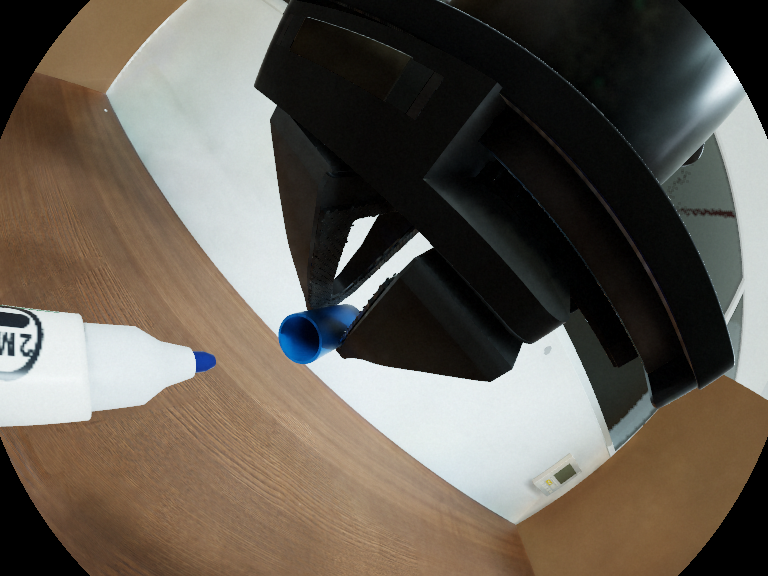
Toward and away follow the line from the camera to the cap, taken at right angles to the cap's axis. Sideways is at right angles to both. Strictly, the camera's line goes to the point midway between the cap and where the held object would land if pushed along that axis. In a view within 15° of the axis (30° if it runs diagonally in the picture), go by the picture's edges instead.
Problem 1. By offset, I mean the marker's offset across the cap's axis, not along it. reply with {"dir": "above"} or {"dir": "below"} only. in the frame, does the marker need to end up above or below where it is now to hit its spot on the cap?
{"dir": "below"}

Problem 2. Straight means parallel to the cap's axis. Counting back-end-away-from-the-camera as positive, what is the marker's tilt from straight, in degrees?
4 degrees

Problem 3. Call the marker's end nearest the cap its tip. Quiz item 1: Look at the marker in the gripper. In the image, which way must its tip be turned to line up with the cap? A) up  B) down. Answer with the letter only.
A

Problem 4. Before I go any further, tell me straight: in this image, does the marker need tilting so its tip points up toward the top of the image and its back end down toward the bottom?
Yes
